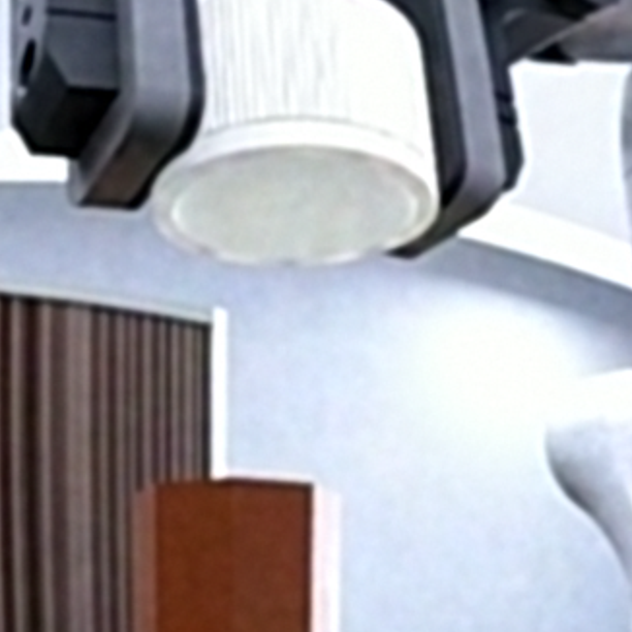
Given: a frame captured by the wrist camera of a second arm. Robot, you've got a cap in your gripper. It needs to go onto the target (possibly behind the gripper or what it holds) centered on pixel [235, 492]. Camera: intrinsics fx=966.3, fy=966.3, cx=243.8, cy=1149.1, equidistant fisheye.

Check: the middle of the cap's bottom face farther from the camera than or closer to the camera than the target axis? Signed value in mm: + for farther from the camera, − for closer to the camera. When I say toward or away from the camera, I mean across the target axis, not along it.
-12.3
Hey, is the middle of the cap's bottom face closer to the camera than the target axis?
yes
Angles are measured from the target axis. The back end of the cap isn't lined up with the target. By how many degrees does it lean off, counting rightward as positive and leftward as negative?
-2°
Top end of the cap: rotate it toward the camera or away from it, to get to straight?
Toward
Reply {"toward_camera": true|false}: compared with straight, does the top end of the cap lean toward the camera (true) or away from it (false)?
{"toward_camera": false}
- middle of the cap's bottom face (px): [294, 212]
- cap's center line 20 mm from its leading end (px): [285, 78]
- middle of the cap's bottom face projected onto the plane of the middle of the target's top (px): [294, 476]
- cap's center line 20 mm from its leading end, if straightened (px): [293, 72]
